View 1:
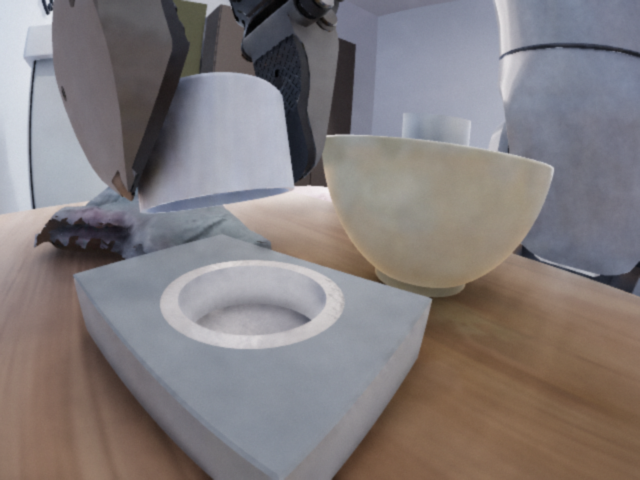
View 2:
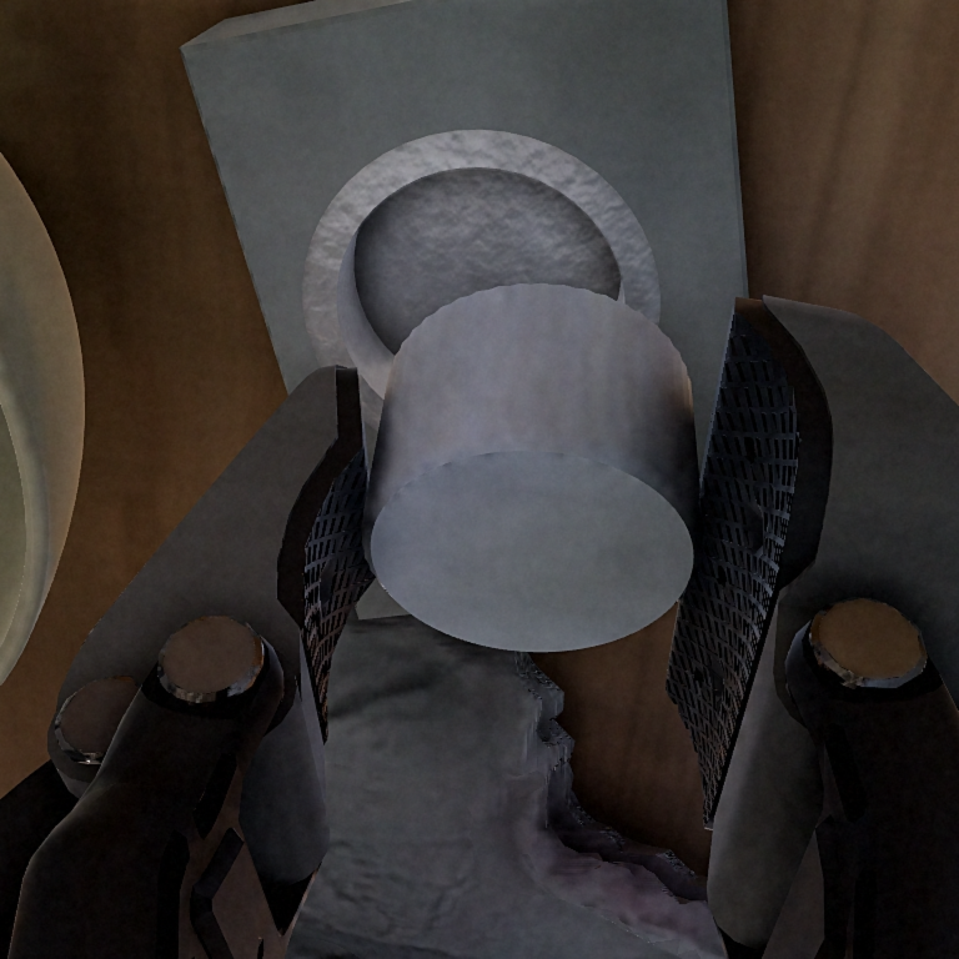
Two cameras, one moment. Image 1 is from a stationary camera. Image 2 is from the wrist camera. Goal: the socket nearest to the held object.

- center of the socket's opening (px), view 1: [252, 293]
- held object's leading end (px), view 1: [217, 200]
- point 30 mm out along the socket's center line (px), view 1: [251, 181]
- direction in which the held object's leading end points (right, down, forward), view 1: [0.14, 0.99, 0.10]
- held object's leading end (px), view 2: [537, 405]
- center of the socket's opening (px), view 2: [479, 311]
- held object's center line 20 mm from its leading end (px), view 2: [531, 533]
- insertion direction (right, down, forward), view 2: [0.07, -0.52, 0.85]
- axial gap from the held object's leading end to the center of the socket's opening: 26 mm
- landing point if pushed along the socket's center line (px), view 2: [543, 319]
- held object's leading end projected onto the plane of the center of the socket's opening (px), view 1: [221, 300]

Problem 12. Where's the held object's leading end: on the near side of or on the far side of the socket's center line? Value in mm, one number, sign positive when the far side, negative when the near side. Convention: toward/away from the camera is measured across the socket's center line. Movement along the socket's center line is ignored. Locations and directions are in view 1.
-4

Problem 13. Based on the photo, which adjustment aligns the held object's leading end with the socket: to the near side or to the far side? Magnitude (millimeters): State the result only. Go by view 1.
far side, 4 mm

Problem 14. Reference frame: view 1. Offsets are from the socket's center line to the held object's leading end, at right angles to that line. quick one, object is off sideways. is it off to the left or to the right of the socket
to the left

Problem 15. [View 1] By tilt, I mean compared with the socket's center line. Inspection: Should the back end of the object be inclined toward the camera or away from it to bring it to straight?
The back end should be inclined 14.0° toward the camera.

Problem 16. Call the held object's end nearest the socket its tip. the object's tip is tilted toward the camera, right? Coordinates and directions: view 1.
yes

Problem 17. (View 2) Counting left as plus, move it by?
9 mm

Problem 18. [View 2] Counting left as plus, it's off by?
-9 mm
